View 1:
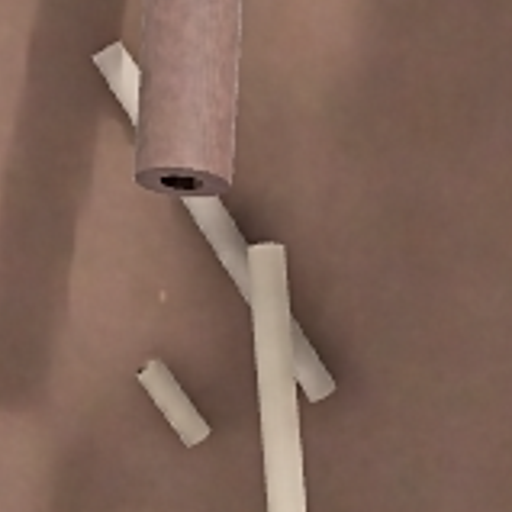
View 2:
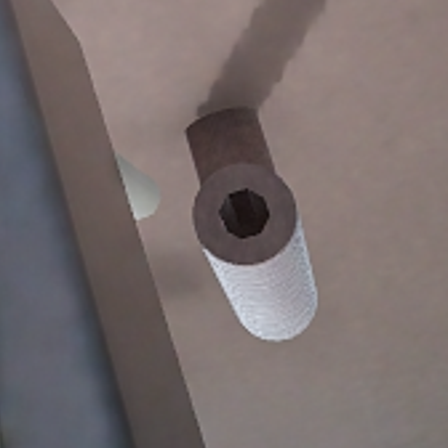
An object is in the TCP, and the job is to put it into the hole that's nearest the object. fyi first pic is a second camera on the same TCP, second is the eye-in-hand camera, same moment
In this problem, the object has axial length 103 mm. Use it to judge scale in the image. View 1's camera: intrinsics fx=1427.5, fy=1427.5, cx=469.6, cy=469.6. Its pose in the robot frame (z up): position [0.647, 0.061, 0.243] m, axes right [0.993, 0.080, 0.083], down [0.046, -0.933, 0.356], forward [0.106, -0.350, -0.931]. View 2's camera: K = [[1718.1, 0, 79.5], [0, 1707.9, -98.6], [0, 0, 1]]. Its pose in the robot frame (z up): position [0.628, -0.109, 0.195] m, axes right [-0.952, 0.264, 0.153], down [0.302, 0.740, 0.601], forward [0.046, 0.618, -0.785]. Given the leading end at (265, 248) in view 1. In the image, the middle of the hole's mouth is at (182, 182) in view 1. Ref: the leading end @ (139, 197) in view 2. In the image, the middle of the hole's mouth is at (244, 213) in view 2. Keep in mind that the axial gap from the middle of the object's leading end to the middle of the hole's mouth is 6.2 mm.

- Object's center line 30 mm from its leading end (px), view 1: (286, 502)
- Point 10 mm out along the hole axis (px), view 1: (177, 267)
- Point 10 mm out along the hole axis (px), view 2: (236, 192)
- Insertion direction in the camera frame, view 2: [0.16, 0.38, 0.91]
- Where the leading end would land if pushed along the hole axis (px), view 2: (147, 210)
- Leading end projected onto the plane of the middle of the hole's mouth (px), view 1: (268, 197)
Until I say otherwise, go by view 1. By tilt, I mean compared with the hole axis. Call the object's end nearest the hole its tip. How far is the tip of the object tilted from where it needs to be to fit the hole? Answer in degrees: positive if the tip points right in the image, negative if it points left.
-7°
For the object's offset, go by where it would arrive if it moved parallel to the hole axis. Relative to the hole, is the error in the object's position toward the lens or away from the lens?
Away from the lens
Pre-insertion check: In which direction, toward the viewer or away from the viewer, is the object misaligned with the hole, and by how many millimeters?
Away from the viewer, 2.7 mm
